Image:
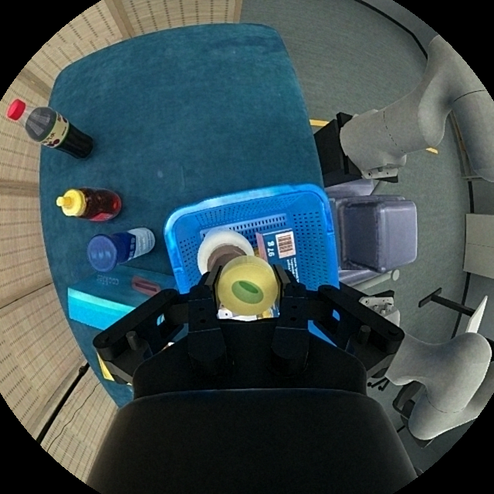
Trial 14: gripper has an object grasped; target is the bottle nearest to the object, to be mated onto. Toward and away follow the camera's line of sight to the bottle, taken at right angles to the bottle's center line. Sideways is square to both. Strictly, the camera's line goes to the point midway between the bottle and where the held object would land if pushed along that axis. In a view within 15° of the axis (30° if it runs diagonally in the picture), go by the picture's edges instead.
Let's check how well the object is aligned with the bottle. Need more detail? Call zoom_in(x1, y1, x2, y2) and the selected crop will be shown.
zoom_in(190, 230, 300, 340)
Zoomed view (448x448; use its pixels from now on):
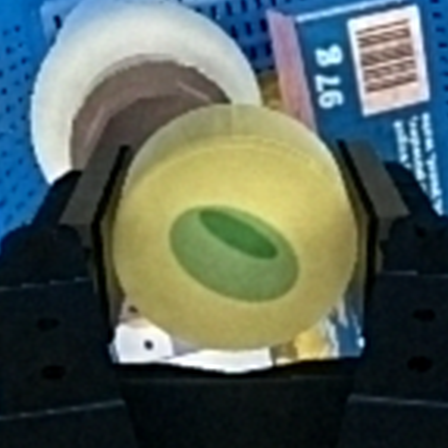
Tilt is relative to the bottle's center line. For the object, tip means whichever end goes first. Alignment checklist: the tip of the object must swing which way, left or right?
left
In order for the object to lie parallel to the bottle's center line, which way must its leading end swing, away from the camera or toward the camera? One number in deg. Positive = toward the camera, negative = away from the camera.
-4
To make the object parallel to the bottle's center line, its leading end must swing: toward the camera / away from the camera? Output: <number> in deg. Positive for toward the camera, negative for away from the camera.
-4
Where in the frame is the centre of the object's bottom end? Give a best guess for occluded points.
(233, 206)
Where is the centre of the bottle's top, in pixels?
(164, 166)
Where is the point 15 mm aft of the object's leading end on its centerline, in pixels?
(234, 246)
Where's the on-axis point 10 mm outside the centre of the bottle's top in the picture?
(168, 178)
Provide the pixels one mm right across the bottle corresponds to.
4.6
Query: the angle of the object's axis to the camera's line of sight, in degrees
26°
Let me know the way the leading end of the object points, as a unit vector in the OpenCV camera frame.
[-0.01, -0.28, 0.96]
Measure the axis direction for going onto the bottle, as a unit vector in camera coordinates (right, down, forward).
[-0.17, -0.13, 0.98]
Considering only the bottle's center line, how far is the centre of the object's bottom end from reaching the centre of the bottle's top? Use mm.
Unclear from this far: probably 23 to 42 mm. A closer look would help.
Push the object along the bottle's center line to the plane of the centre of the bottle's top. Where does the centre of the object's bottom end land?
(208, 164)
